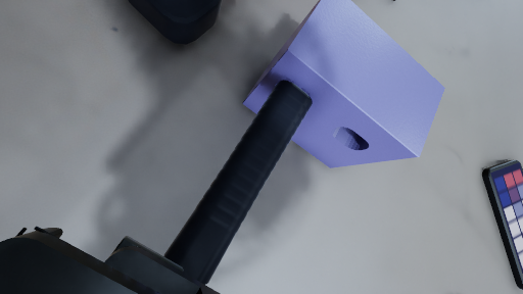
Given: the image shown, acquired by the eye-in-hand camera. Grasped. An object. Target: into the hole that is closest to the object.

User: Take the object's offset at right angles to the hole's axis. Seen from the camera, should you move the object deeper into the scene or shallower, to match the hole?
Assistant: Deeper
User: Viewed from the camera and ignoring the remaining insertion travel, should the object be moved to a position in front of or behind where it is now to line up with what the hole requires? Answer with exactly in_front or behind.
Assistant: behind
